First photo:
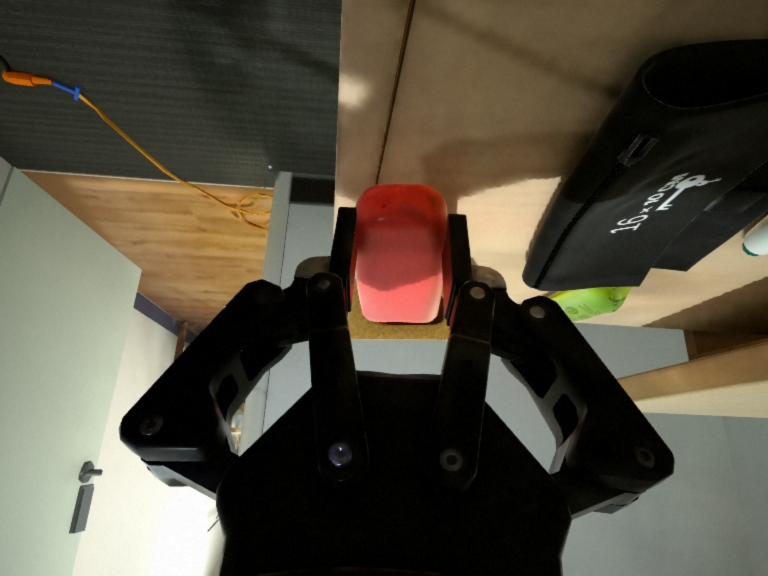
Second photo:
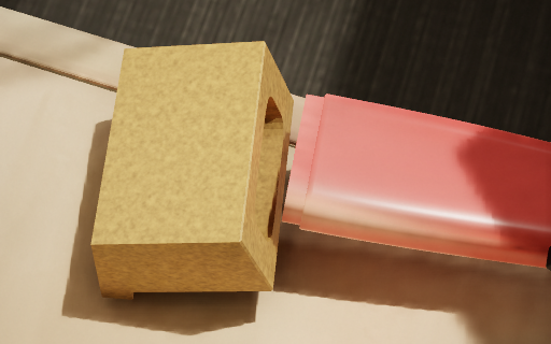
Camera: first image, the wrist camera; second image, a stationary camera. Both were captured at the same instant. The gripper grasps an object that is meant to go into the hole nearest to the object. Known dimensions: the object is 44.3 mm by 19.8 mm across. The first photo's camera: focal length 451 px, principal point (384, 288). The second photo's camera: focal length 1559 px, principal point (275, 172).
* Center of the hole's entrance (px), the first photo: (407, 308)
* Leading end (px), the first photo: (400, 308)
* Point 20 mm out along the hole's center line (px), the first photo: (405, 307)
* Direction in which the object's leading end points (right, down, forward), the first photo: [0.03, 0.39, 0.92]
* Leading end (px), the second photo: (293, 157)
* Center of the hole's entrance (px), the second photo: (269, 168)
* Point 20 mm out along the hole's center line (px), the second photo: (329, 166)
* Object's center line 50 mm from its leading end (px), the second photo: (445, 186)
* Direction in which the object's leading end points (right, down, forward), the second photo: [-0.98, -0.19, 0.00]
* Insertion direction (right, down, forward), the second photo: [-0.96, 0.03, 0.27]
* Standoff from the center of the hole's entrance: 8 mm
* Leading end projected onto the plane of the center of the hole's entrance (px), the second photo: (270, 157)
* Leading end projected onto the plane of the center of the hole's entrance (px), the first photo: (401, 308)
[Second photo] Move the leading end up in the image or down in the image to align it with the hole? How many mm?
Down, 3 mm
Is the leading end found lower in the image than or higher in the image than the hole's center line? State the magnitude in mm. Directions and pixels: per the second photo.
Higher, 3 mm
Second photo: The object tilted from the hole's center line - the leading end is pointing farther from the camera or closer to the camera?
Closer
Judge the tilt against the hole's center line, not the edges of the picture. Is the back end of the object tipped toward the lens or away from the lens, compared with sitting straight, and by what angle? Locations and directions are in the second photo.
Away from the lens, 16°
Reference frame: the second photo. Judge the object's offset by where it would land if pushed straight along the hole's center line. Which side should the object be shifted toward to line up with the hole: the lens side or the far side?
the lens side
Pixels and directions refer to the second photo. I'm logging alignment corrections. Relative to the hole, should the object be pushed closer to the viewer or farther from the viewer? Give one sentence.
It should be pushed closer to the viewer.
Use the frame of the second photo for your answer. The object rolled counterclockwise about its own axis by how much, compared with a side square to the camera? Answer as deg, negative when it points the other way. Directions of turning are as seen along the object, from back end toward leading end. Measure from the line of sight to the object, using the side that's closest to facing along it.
-27
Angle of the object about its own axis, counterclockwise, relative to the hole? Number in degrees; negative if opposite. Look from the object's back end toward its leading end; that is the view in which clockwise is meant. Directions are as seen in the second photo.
0
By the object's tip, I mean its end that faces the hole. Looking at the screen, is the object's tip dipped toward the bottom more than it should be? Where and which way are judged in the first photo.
Yes
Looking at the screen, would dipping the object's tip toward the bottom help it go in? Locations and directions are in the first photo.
No
